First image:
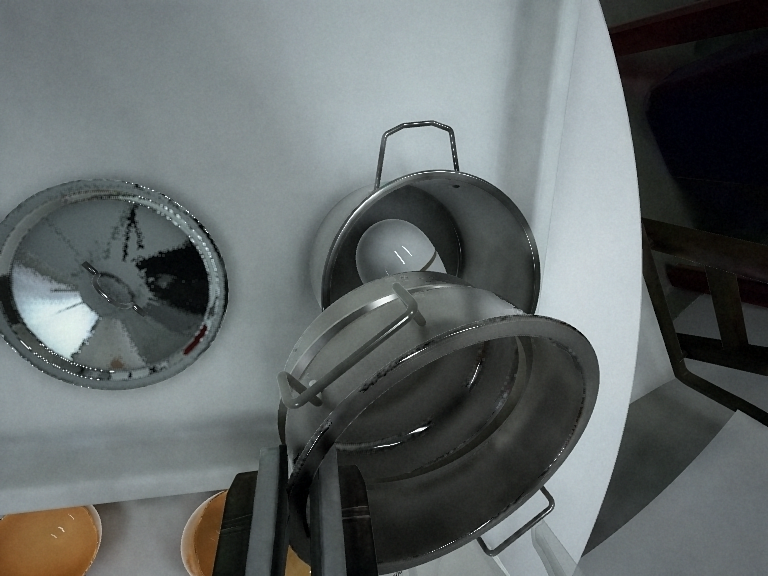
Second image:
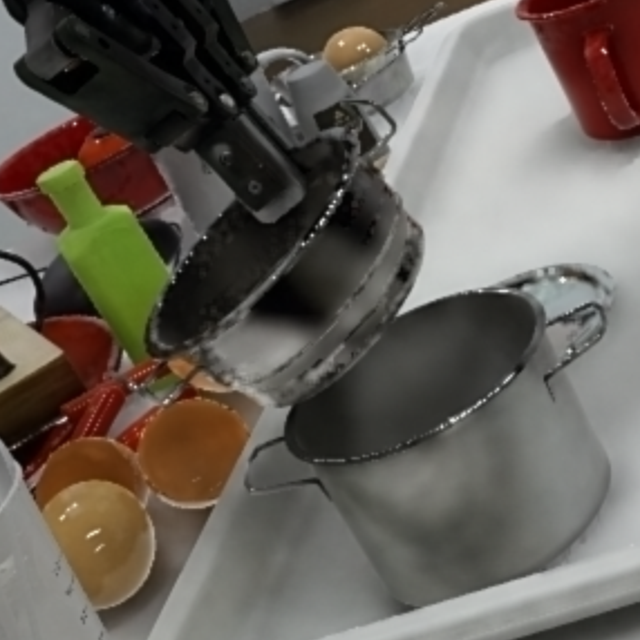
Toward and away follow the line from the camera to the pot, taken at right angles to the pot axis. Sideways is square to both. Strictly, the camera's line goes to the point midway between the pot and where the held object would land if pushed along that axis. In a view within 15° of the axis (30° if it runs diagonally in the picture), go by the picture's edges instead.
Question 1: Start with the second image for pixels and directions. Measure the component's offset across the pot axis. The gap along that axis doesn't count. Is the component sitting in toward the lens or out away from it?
out
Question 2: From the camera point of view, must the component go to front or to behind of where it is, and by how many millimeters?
To front, 31.8 mm
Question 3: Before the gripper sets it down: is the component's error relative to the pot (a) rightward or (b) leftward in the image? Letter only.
b
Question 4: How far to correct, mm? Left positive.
-11.7 mm
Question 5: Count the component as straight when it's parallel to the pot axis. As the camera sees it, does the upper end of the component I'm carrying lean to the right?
No
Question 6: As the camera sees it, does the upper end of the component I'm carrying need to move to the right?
Yes
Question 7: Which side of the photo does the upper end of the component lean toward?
The left.
